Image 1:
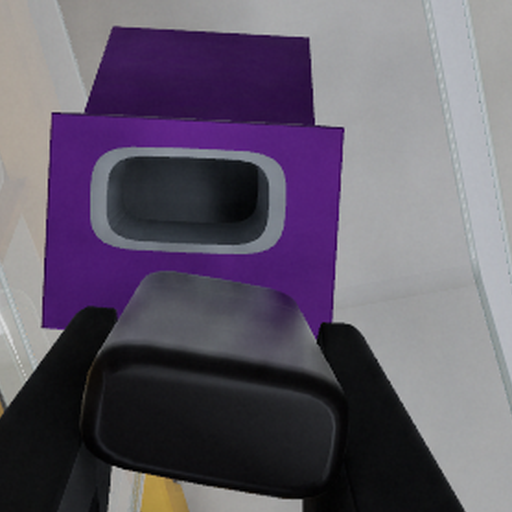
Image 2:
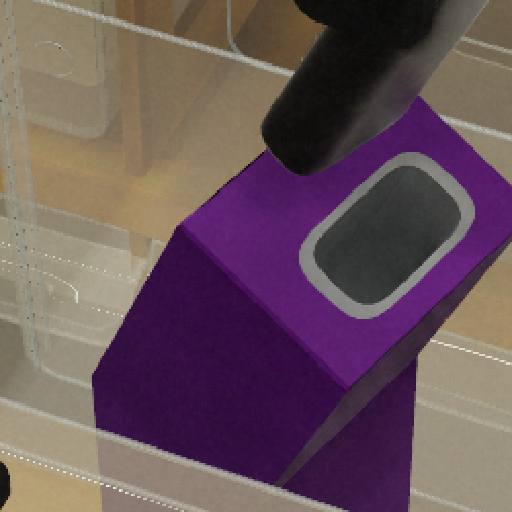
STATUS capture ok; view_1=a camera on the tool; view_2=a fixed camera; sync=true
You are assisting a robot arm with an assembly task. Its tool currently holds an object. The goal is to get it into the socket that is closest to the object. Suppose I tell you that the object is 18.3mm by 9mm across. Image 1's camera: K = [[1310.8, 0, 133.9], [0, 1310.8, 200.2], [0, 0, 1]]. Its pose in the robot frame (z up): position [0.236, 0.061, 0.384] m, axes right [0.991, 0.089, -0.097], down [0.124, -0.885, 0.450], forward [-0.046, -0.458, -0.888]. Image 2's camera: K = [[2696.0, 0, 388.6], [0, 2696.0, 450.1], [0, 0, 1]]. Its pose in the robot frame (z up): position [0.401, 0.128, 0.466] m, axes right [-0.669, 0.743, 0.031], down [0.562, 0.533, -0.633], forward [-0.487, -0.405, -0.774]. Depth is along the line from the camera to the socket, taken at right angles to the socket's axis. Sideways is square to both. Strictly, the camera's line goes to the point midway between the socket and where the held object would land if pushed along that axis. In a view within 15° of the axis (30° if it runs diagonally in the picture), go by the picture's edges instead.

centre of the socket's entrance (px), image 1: [187, 200]
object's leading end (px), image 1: [215, 317]
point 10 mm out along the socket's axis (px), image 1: [186, 206]
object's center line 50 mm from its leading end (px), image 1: [214, 401]
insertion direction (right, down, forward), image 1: [0.05, -0.06, 1.00]
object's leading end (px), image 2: [330, 121]
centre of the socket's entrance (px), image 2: [388, 234]
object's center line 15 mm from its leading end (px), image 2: [377, 55]
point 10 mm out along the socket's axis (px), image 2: [416, 194]
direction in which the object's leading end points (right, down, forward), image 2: [-0.35, 0.36, 0.87]
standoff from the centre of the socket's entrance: 14 mm
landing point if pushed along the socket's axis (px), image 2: [292, 181]
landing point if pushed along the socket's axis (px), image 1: [214, 299]
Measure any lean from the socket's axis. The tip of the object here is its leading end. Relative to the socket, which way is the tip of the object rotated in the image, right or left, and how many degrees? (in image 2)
Left, 2 degrees
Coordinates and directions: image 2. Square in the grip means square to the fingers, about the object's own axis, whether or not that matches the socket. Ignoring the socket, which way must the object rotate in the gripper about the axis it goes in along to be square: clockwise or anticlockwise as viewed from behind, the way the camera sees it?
anticlockwise
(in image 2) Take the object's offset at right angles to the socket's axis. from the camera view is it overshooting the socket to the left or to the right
to the left
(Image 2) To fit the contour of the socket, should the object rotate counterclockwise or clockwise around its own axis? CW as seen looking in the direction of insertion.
counterclockwise
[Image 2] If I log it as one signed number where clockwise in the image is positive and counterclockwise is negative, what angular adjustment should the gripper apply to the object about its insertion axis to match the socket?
-7°
